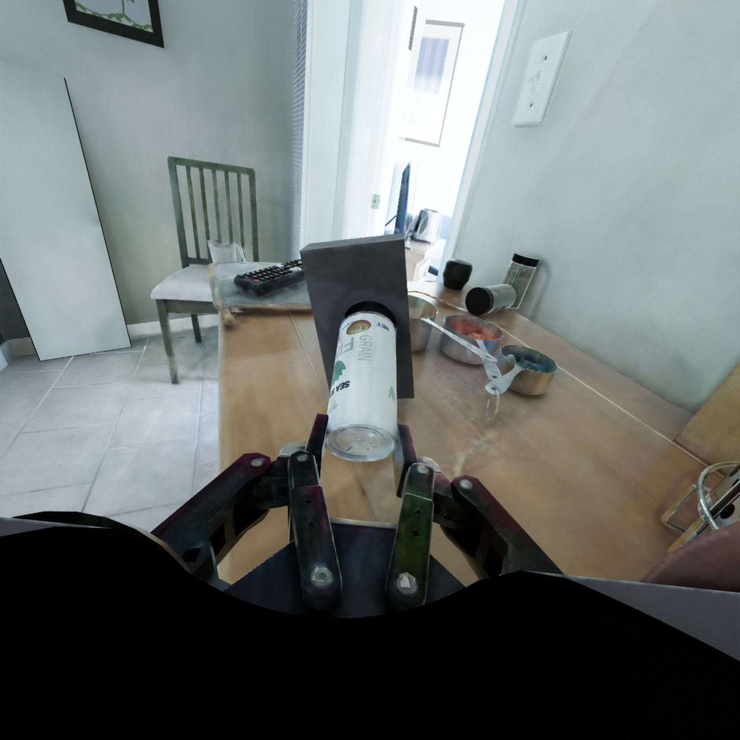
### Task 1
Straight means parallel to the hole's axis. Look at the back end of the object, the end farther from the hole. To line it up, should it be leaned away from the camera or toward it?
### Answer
Toward it

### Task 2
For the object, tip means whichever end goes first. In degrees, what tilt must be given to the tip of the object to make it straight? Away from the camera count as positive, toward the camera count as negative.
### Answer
+17°

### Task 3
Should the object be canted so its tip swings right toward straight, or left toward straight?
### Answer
Right

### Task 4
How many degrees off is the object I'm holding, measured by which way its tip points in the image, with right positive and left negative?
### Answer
-5°

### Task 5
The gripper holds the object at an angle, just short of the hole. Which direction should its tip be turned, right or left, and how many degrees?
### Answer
Right, 5 degrees
